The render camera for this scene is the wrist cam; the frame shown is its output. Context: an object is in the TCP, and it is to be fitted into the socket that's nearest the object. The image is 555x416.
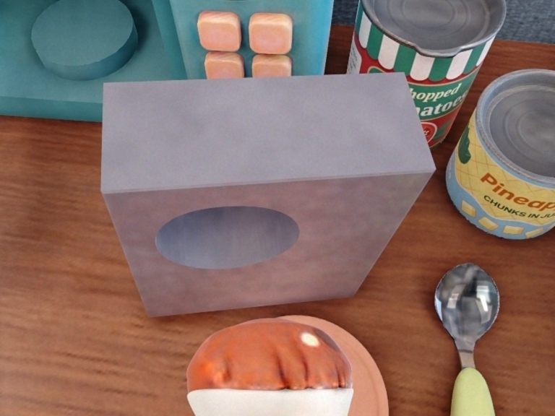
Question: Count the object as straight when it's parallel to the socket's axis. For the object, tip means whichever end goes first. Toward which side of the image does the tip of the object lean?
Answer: Right

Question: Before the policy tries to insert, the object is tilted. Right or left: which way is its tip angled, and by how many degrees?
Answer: Right, 5 degrees

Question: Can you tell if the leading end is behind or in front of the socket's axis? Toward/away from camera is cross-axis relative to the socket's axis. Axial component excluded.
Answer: In front

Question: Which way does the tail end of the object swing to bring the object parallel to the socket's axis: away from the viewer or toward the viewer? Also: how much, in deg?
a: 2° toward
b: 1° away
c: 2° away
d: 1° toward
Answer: a
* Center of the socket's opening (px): (228, 240)
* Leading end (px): (267, 322)
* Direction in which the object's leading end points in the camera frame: [-0.06, -0.89, 0.45]
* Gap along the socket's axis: 32.3 mm
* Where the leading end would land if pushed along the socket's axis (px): (255, 230)
